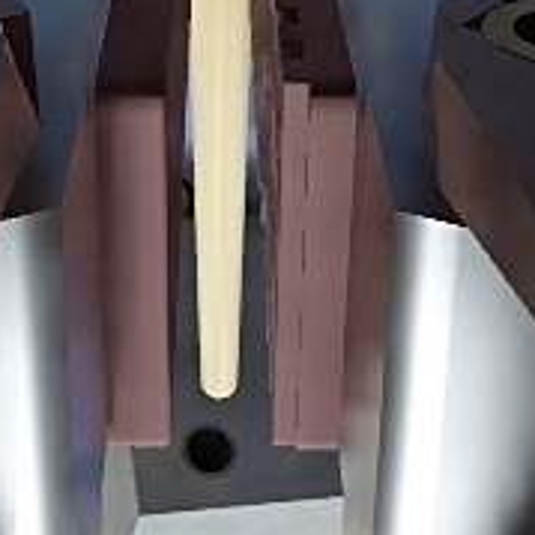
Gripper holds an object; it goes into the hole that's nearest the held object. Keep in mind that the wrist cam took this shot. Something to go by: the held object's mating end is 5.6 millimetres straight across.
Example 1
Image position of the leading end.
x=219, y=383
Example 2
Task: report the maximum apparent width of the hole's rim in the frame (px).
48 px
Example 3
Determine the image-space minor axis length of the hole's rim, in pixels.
43 px
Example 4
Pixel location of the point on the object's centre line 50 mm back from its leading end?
x=219, y=215
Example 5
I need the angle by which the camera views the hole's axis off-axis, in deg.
25 degrees
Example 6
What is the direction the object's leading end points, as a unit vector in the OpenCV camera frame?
[0.02, 0.60, 0.80]
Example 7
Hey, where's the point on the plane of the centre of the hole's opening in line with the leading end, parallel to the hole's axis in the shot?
x=208, y=412
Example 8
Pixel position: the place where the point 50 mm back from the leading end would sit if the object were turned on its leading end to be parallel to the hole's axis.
x=285, y=197
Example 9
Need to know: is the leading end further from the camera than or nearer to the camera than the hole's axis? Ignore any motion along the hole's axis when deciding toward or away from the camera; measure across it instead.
further
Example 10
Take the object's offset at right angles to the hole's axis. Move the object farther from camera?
No
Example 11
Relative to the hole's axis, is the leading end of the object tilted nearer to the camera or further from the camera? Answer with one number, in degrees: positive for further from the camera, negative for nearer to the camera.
6
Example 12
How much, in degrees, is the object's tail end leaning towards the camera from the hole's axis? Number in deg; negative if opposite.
6
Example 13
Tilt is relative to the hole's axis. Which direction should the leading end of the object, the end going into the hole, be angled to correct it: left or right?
left
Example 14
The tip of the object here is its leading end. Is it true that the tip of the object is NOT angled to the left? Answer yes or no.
yes
